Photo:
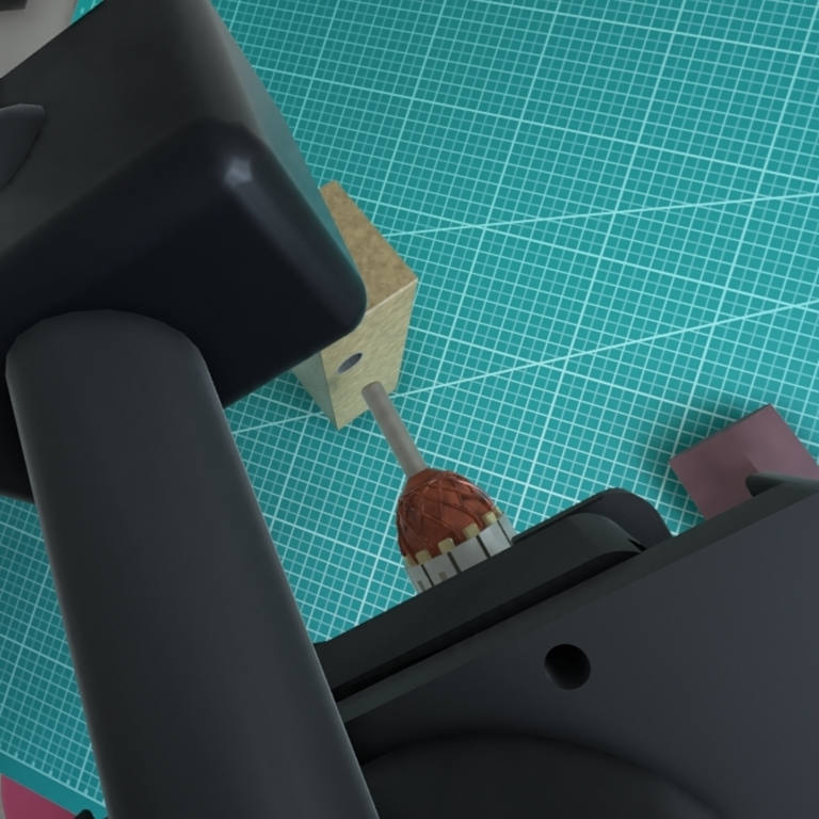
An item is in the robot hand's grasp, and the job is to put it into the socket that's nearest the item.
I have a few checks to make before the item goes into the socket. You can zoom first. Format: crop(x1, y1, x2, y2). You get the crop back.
crop(290, 320, 460, 490)
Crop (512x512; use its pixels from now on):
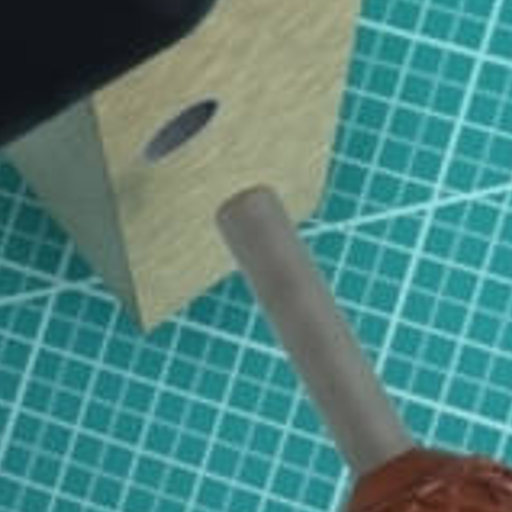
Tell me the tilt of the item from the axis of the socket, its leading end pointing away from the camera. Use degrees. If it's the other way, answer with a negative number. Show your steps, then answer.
If it were straight, the item would be seen about 76° from end-on
It's seen about 78° from end-on
Its rear end leans 78 - 76 = 2° away from the camera, so its leading end points towards the camera
Final answer: -2
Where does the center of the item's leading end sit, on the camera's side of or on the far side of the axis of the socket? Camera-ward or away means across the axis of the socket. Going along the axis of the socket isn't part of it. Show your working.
Leading end at (240, 197), socket at (181, 129)
Gap along the axis ≈ 10.0 mm
Pushed straight in, it lands at (177, 117)
Its miss has a component of 11.9 px towards the camera
Scale that way ≈ 3.1 px/mm
Offset = 11.9 / 3.1 = 3.8 mm
Final answer: Camera's side
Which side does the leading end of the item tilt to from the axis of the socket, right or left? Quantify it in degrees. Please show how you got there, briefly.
Leading end at (240, 197)
20 mm back along its center line: (341, 382)
If it were straight, that would be at (369, 362)
The difference has a component of 34.7 px left
At about 10.75 px/mm, that's 34.7 / 10.75 = 3.2 mm
Its rear end leans asin(3.2 / 20) = 9° that way, so its leading end points right
Final answer: 9 degrees right
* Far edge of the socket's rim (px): (189, 140)
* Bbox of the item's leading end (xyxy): [209, 180, 270, 215]
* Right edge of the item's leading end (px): (270, 180)
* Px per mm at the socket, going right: 10.2
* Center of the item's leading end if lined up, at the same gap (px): (242, 207)
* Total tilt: 9 degrees
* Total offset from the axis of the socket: 3.8 mm
